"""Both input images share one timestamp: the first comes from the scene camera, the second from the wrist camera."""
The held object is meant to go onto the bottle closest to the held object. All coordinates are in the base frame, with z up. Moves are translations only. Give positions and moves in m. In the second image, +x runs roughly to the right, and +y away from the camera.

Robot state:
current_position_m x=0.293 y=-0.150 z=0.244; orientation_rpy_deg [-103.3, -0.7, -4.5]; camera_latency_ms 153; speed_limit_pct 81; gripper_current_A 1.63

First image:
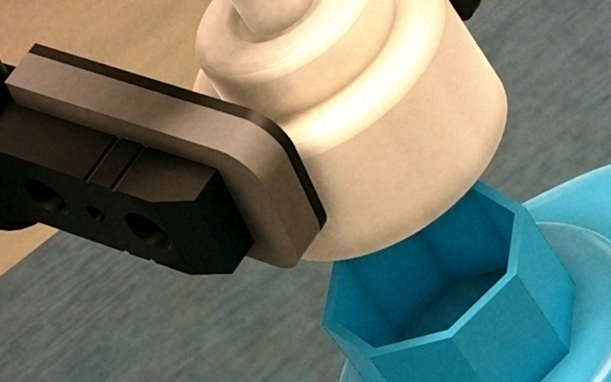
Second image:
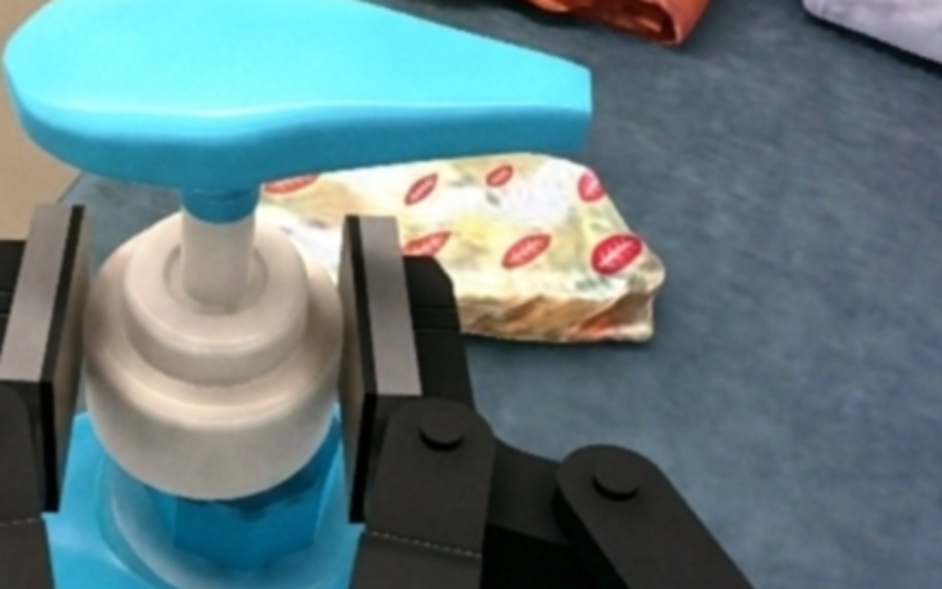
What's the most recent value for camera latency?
153 ms
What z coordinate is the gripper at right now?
0.244 m
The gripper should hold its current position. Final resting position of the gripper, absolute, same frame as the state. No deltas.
x=0.293 y=-0.150 z=0.244
